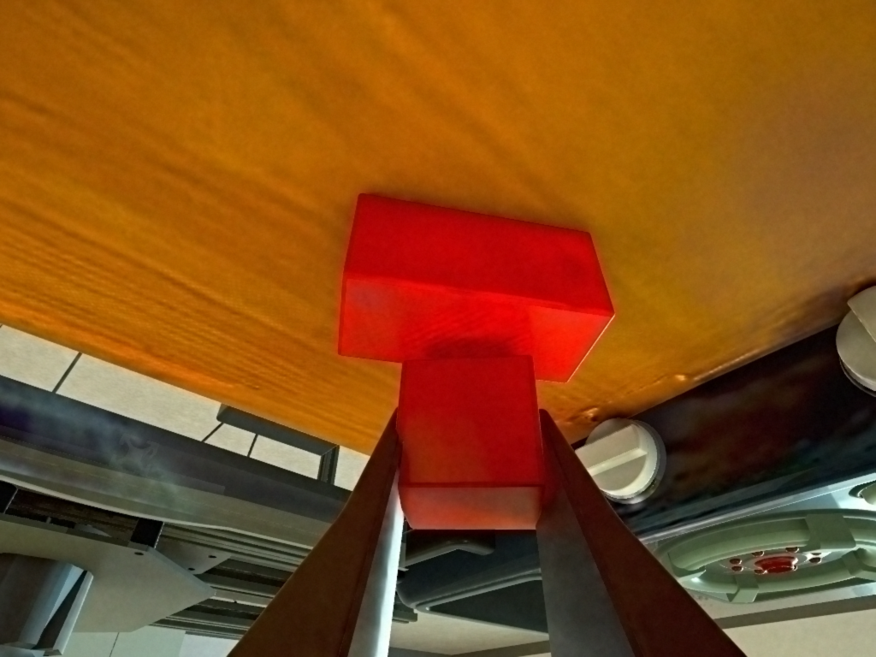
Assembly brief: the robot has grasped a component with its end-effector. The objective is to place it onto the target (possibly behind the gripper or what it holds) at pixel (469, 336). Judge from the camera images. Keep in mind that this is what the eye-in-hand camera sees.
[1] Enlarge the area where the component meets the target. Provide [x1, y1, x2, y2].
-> [300, 197, 760, 657]
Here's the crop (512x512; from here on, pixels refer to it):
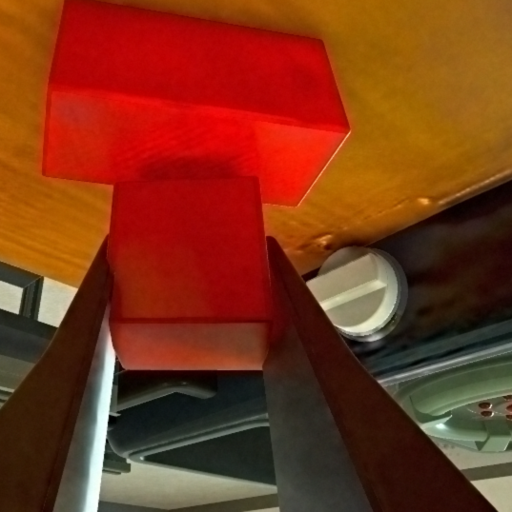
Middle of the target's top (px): (188, 156)
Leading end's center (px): (189, 214)
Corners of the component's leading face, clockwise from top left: (112, 179), (261, 173), (255, 242), (132, 245)
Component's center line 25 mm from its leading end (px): (190, 325)
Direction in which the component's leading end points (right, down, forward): [0.03, -0.79, 0.61]
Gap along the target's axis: 6.0 mm
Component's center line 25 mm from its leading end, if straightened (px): (193, 323)
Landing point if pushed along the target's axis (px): (188, 192)
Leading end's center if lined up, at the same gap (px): (189, 178)
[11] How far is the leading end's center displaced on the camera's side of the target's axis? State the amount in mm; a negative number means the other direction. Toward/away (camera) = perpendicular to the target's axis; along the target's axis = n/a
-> -13.0
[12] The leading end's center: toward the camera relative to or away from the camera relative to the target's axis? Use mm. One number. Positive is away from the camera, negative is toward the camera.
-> 13.0
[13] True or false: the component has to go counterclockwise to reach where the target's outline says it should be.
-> False.
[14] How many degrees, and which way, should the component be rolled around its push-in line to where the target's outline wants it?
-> 17° clockwise.
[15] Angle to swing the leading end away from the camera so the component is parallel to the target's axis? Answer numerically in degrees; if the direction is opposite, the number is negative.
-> 3
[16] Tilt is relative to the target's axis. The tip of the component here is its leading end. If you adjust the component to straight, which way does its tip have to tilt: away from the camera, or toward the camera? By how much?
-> Away from the camera, 3 degrees
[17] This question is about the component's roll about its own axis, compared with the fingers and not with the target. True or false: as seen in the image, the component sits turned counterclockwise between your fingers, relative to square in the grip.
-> True
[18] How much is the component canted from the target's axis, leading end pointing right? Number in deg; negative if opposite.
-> 1
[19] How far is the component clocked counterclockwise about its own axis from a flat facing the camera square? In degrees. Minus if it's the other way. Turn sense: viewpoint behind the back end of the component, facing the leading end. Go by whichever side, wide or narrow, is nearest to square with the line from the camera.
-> 3
